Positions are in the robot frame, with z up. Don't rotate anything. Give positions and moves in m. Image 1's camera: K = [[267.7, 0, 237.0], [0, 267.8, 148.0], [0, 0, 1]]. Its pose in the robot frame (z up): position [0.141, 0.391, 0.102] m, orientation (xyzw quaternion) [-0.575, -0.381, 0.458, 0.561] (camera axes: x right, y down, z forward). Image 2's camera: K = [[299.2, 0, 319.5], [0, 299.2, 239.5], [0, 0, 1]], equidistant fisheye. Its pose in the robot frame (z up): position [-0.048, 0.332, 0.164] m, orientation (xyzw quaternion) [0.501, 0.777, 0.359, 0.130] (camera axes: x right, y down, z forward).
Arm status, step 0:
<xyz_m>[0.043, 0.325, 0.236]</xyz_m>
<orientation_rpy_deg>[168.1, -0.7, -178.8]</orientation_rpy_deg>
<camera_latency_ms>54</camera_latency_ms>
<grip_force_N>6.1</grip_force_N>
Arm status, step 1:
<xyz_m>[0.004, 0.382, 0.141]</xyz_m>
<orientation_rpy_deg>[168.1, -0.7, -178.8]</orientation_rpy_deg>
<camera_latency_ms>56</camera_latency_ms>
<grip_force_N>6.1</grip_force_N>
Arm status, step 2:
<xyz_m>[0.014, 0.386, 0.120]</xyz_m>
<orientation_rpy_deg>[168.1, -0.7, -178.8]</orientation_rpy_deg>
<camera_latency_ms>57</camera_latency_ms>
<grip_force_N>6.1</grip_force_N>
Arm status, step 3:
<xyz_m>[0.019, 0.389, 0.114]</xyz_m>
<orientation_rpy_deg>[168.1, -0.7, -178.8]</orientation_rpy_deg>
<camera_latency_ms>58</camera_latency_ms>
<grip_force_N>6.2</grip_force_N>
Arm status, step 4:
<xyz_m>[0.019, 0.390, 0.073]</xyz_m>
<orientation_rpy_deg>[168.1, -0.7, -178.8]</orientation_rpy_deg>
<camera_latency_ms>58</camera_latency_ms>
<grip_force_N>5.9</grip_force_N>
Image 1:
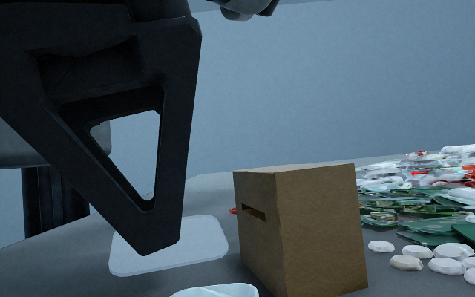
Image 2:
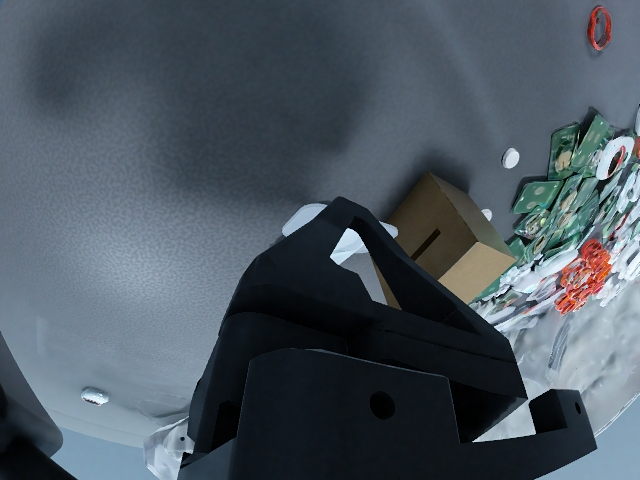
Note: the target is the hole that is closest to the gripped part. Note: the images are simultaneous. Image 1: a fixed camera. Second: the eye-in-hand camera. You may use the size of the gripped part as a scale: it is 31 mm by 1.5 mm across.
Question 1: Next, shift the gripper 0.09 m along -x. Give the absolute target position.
[-0.071, 0.390, 0.073]
